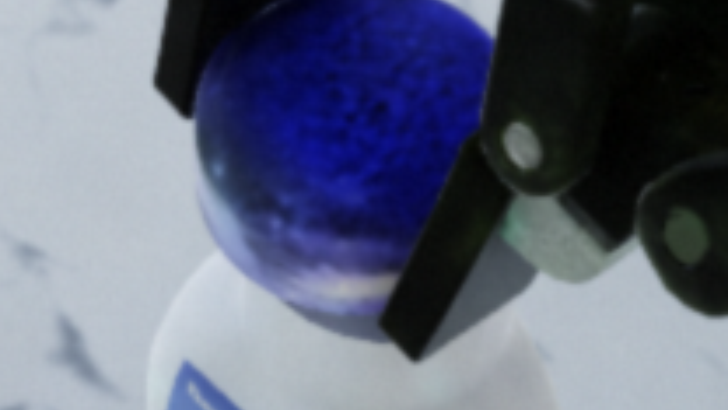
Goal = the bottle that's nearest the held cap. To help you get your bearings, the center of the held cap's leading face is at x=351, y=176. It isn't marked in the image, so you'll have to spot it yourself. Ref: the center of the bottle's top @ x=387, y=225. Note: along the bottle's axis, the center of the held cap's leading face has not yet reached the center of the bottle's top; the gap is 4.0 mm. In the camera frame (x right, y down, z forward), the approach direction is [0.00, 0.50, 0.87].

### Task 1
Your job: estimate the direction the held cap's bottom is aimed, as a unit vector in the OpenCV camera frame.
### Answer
[0.00, 0.36, 0.93]

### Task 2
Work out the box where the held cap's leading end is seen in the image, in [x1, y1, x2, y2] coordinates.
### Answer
[194, 45, 507, 316]

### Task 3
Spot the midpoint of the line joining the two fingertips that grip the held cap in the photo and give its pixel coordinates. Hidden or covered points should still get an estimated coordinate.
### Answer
x=331, y=196

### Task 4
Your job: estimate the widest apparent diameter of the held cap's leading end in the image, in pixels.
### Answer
315

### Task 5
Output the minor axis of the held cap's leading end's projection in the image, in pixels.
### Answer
268

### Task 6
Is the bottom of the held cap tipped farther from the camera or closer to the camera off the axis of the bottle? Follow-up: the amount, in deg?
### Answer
9° farther

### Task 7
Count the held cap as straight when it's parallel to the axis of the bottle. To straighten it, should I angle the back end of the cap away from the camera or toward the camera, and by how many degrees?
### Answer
Away from the camera, 9 degrees

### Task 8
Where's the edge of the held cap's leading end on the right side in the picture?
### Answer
x=508, y=196

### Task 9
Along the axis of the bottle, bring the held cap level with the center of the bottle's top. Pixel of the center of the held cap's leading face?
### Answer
x=349, y=196

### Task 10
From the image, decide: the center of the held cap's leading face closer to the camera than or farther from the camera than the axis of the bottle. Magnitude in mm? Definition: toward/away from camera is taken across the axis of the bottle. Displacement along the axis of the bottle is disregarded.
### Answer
4.0 mm farther

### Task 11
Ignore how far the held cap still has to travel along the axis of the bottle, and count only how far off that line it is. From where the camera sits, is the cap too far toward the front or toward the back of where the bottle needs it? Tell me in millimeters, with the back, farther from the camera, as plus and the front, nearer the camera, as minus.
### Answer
+4.0 mm

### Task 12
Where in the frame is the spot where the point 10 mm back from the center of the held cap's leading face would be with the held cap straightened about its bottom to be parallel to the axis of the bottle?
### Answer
x=357, y=122

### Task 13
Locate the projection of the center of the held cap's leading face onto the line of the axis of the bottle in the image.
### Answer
x=390, y=205

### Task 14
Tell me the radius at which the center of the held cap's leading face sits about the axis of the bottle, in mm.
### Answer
6.7
